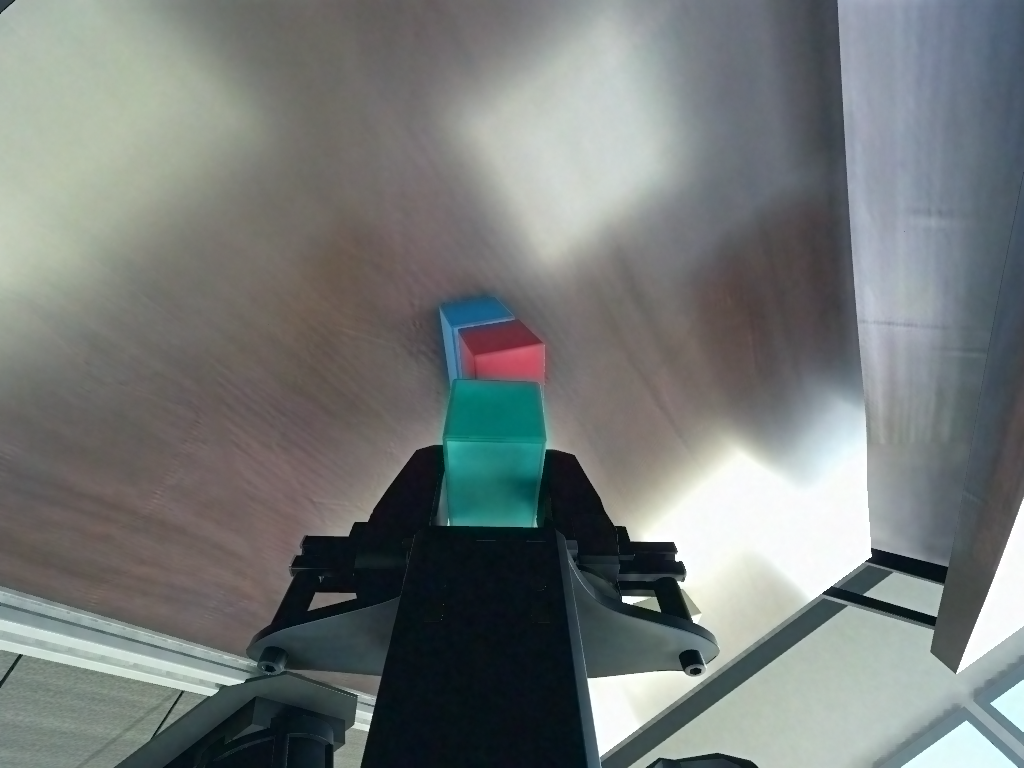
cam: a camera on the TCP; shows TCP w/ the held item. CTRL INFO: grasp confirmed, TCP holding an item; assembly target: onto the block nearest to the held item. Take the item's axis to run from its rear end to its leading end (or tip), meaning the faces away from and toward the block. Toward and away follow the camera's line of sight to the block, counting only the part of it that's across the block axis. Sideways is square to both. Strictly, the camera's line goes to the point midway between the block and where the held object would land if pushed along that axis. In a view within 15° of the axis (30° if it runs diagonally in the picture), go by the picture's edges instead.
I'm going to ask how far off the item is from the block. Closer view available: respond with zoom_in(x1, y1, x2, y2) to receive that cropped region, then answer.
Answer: zoom_in(300, 270, 600, 570)
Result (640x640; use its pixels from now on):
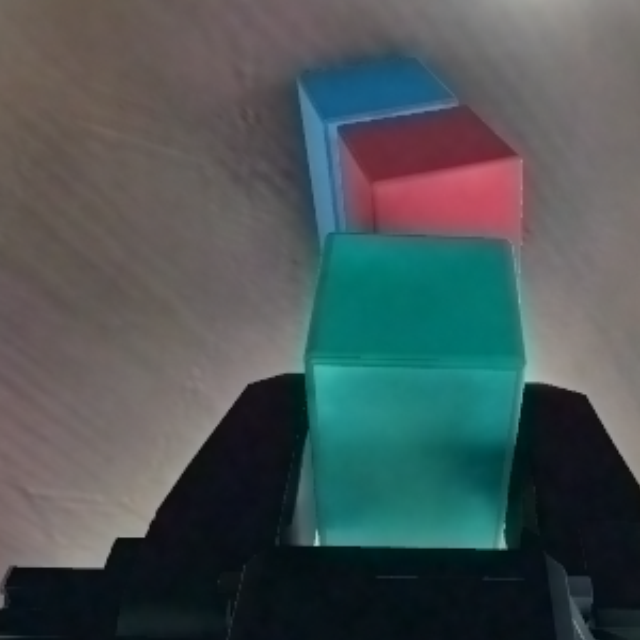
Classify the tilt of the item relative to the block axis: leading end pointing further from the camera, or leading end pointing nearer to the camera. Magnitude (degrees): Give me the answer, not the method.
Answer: 1° nearer
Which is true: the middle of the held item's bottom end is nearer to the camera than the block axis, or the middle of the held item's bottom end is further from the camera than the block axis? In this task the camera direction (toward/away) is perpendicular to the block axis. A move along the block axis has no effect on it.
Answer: nearer
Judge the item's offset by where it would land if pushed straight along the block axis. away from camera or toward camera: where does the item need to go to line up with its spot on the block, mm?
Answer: away from camera, 5.2 mm
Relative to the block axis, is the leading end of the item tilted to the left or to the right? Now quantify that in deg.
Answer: 21° right
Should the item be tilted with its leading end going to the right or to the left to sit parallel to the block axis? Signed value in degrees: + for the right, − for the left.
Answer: -21
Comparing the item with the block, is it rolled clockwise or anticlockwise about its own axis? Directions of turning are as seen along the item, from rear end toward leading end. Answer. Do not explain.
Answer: clockwise
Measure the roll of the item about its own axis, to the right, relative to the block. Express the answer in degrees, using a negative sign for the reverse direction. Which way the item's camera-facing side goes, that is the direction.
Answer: 2
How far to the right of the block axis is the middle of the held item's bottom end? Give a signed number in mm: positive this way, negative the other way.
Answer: -11.4
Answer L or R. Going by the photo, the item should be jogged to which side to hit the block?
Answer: R
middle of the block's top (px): (454, 308)
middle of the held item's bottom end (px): (415, 364)
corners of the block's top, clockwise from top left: (371, 181), (528, 155), (520, 410), (389, 443)
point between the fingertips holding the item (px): (414, 414)
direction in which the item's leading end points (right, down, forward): [-0.01, -0.63, 0.78]
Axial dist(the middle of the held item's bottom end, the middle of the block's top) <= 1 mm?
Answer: no
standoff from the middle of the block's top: 14.6 mm
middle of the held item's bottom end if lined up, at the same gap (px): (481, 351)
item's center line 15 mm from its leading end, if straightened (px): (443, 418)
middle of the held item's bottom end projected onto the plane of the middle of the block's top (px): (392, 319)
